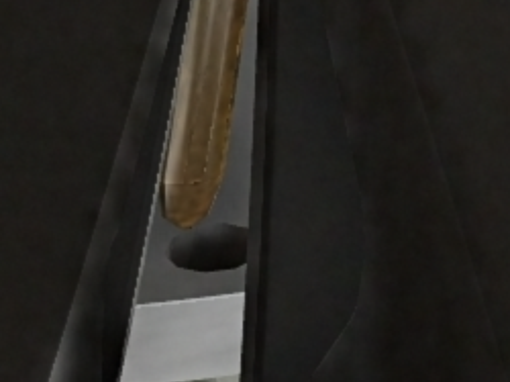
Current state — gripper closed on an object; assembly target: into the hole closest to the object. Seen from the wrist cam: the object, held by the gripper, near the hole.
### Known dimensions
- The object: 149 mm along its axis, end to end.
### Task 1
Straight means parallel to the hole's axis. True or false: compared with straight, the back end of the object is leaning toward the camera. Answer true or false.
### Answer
false
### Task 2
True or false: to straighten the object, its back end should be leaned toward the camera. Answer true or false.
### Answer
true
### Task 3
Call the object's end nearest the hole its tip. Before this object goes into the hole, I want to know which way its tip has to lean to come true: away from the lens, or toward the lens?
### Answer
Away from the lens
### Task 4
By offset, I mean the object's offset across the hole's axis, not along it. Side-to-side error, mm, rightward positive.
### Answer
-4.4 mm
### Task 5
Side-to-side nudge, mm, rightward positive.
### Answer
4.4 mm
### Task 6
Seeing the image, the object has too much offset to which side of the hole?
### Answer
The left
